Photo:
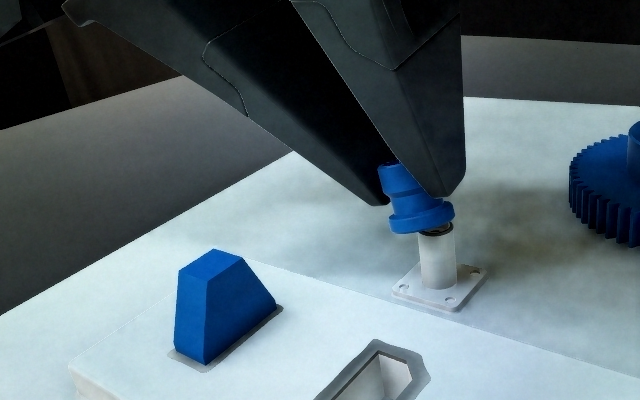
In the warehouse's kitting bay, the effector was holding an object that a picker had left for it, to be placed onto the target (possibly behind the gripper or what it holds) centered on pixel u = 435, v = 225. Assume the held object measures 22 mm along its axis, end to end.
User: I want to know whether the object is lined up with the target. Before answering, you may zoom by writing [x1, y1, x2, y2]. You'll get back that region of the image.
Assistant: [360, 160, 480, 280]
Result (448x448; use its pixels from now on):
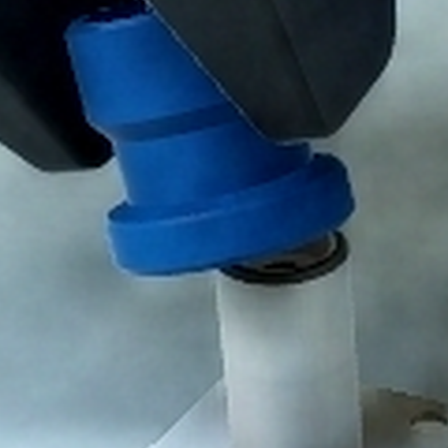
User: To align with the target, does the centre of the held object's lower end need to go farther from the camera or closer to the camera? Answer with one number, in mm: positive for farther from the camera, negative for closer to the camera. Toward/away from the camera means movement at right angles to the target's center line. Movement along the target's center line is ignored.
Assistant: 4.2
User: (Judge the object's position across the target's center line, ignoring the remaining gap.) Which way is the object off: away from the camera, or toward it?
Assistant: toward
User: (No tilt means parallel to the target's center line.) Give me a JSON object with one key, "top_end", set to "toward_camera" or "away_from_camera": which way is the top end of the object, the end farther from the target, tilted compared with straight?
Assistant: {"top_end": "away_from_camera"}
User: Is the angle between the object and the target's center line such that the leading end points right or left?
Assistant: Right
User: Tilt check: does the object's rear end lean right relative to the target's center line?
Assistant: No
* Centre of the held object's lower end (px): (235, 240)
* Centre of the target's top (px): (280, 244)
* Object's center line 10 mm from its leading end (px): (194, 81)
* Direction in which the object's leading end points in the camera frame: [0.26, 0.96, 0.11]
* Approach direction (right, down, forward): [0.15, 0.89, 0.42]
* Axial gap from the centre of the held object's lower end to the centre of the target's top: 2.8 mm
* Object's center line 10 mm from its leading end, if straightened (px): (221, 90)
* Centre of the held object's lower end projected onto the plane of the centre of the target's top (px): (239, 280)
